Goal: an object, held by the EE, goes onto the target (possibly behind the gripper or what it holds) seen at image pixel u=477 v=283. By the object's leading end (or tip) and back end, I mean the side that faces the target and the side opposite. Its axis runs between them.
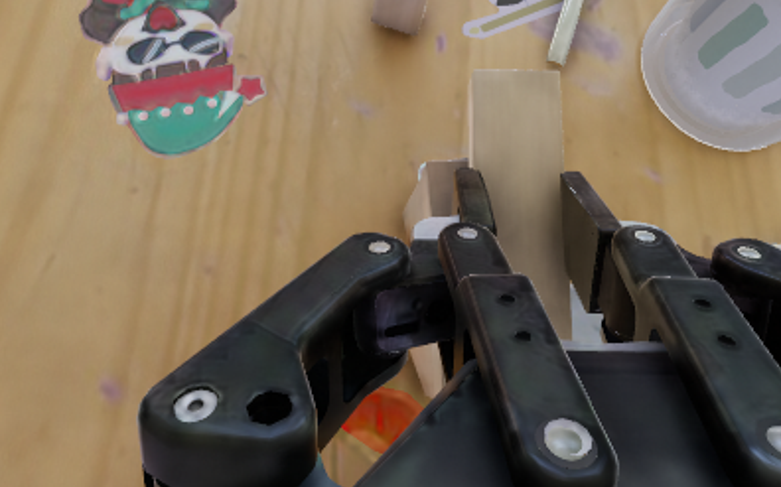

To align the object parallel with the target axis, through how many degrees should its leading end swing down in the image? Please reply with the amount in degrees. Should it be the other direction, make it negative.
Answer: 7

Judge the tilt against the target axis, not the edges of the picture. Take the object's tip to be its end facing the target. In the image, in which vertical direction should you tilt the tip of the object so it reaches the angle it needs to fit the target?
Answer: Down

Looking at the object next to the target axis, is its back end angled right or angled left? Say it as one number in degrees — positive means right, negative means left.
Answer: -7

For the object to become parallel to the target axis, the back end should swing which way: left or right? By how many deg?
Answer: Right, 7 degrees

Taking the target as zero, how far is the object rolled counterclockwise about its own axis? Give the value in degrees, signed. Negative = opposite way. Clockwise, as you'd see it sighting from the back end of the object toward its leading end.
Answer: -4

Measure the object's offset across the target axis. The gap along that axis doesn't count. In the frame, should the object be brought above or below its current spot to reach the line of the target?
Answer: Below

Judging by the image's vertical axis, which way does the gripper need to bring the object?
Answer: Down

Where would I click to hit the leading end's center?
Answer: (511, 208)

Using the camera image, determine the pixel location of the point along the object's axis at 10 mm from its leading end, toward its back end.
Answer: (517, 204)

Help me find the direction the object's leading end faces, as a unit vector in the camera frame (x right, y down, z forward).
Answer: [0.01, 0.26, 0.96]

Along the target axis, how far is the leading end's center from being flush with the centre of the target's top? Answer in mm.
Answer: Hard to tell from nearly end-on: probably 0 to 18 mm. A look from the side would settle it.

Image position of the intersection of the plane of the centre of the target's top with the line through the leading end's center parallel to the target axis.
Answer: (504, 213)

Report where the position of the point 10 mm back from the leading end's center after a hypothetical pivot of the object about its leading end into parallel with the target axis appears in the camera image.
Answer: (521, 200)

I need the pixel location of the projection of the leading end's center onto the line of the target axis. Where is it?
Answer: (483, 280)

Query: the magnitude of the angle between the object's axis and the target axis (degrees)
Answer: 10 degrees
